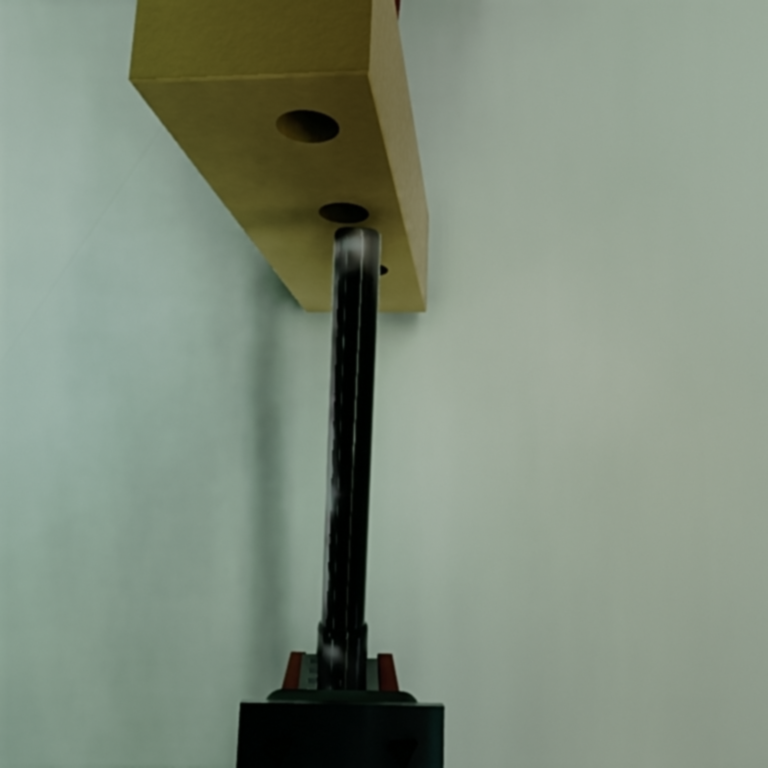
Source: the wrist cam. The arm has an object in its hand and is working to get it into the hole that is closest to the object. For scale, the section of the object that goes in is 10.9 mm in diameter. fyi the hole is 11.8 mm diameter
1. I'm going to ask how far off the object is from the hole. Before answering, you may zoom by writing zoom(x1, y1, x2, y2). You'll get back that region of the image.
zoom(250, 170, 490, 410)
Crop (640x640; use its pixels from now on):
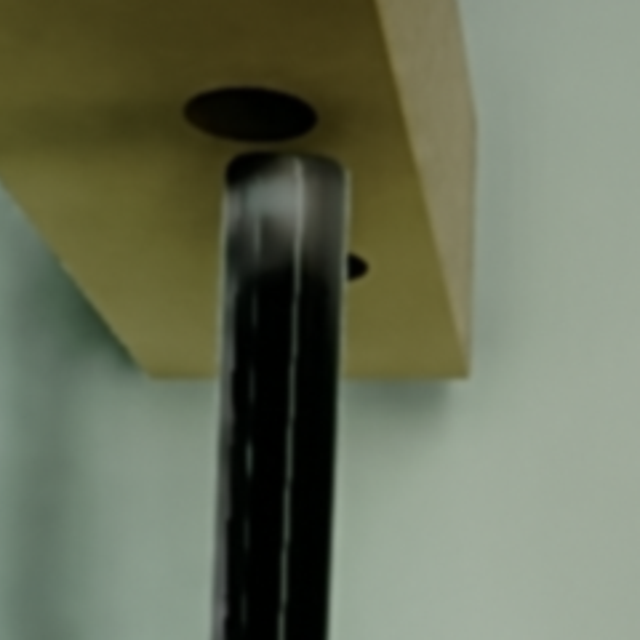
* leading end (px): (287, 155)
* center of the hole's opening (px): (250, 115)
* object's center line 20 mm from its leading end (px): (279, 384)
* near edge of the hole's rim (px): (250, 87)
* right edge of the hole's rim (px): (317, 119)
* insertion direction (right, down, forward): [0.04, -0.98, 0.19]
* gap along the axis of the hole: 4 mm
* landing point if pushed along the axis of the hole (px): (289, 116)
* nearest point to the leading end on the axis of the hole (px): (248, 155)
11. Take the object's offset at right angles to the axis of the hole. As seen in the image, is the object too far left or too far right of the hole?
Too far right
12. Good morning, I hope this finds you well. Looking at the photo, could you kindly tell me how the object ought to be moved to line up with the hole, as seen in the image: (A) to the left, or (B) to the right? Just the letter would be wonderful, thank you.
A
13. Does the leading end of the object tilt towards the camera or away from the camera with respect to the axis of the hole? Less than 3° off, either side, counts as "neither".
towards
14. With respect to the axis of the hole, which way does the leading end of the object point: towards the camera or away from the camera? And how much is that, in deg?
17.2° towards
